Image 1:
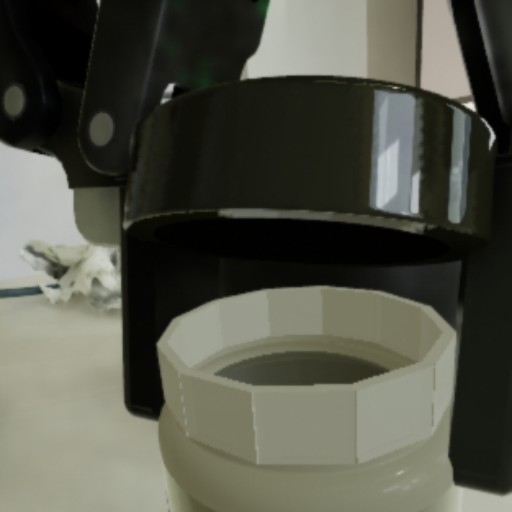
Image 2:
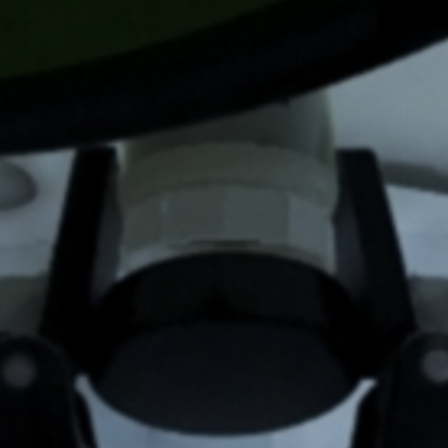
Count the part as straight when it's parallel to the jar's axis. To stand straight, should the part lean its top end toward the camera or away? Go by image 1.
toward

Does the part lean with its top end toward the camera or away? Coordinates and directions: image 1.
away

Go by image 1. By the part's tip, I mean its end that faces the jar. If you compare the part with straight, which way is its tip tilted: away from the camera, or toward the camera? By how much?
Toward the camera, 19 degrees

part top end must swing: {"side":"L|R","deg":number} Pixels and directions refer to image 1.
{"side":"L","deg":7}
